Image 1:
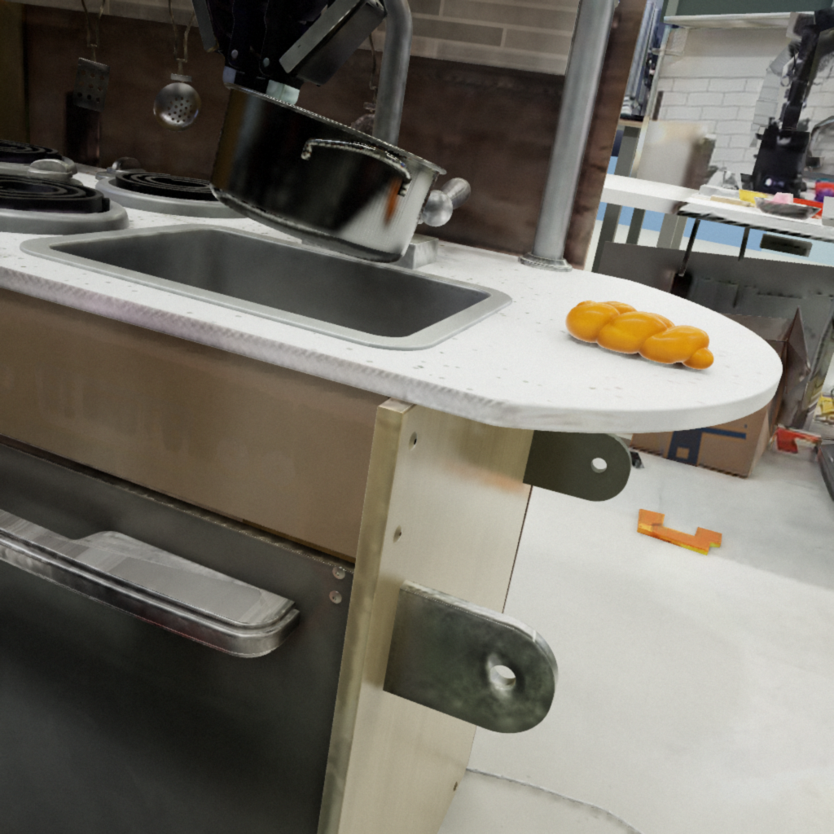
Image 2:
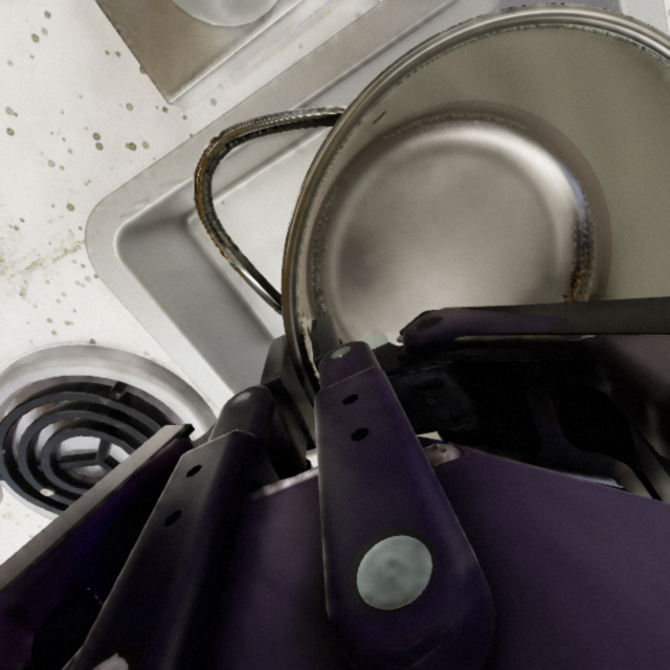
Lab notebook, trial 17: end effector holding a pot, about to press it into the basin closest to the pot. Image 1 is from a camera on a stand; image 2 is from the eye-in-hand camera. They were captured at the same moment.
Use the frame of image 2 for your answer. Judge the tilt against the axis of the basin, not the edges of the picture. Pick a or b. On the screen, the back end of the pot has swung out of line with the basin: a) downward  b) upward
b
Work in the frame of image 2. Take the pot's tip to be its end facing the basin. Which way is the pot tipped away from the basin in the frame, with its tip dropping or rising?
dropping
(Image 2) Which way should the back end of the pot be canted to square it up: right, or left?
It should be canted left.
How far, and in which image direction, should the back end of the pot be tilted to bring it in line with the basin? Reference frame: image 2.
3° to the left
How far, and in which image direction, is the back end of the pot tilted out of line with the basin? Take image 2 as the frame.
3° to the right
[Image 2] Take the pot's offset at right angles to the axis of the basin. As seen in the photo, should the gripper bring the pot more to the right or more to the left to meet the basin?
It should bring it more to the left.
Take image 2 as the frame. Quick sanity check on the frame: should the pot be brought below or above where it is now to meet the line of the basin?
Below
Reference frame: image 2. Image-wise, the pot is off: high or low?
High
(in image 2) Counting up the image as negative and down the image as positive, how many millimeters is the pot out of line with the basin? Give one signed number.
-4.7 mm
